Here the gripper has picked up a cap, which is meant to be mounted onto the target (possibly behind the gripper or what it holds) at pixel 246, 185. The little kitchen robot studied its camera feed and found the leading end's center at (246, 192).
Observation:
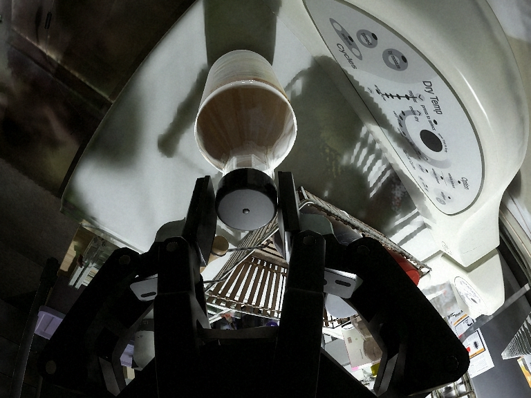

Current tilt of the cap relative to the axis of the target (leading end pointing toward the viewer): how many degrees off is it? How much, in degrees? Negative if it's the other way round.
-1

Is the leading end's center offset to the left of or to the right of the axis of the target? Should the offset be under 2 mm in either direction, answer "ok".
ok

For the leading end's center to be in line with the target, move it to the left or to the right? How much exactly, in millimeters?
Right, 0.2 mm

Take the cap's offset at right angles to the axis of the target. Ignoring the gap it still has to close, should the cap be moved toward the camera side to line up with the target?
Yes

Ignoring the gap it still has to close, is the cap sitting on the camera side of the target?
No
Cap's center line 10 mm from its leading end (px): (245, 206)
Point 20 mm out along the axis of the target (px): (248, 213)
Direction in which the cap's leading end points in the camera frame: [-0.01, -0.66, 0.75]
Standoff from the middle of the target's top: 3.2 mm
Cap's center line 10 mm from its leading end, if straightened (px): (247, 206)
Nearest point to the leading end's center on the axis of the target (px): (247, 189)
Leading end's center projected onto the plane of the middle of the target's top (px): (246, 188)
